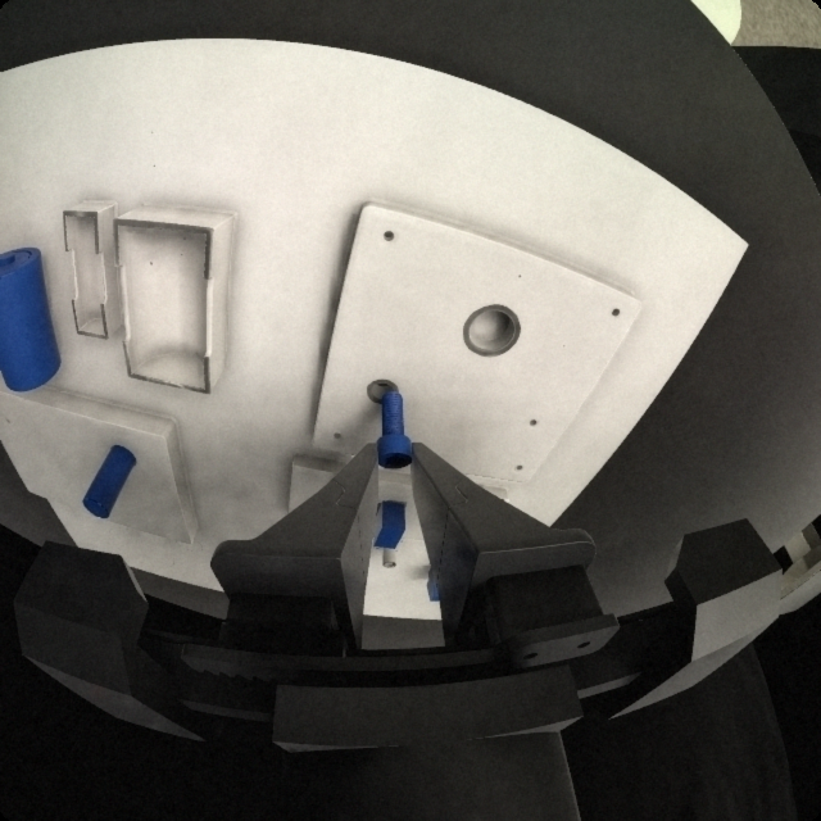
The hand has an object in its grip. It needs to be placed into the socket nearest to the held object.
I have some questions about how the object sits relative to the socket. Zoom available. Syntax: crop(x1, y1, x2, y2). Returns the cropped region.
crop(320, 360, 450, 490)
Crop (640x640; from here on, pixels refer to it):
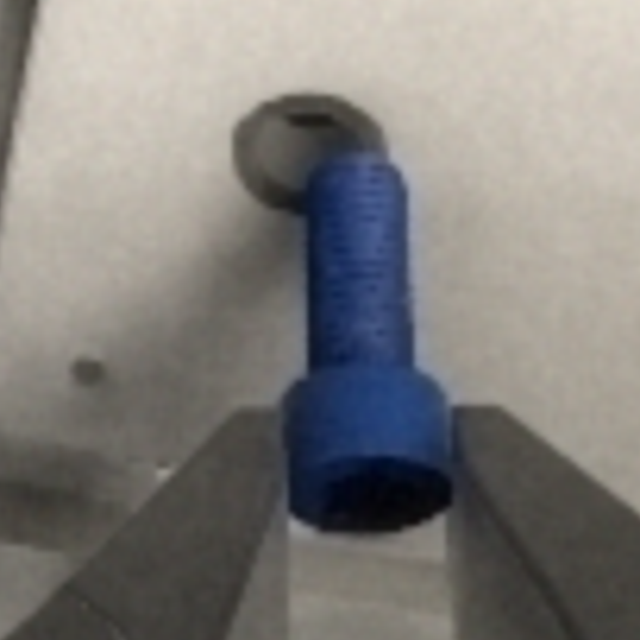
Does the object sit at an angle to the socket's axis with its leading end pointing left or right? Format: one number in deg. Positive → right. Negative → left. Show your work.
Leading end at (355, 183)
20 mm back along its center line: (364, 401)
If it were straight, that would be at (356, 356)
The difference has a component of 9.6 px right
At about 13.59 px/mm, that's 9.6 / 13.59 = 0.7 mm
Its rear end leans asin(0.7 / 20) = 2° that way, so its leading end points left
So: -2
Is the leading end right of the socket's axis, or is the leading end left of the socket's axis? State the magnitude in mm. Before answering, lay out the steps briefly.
Leading end at (355, 183), socket at (310, 156)
Gap along the axis ≈ 3.5 mm
Pushed straight in, it lands at (355, 156)
Its miss has a component of 45.1 px right
Scale that way ≈ 12.23 px/mm
Offset = 45.1 / 12.23 = 3.7 mm
So: 3.7 mm right
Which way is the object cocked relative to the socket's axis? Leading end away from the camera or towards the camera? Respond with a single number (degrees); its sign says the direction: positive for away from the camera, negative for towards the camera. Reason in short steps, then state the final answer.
Leading end at (355, 183)
20 mm back along its center line: (364, 401)
If it were straight, that would be at (356, 356)
The difference has a component of 50.9 px away from the camera
At about 9.86 px/mm, that's 50.9 / 9.86 = 5.2 mm
Its rear end leans asin(5.2 / 20) = 15° that way, so its leading end points towards the camera
So: -15
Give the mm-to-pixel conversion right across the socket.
12.2
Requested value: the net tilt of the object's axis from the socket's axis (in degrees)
15
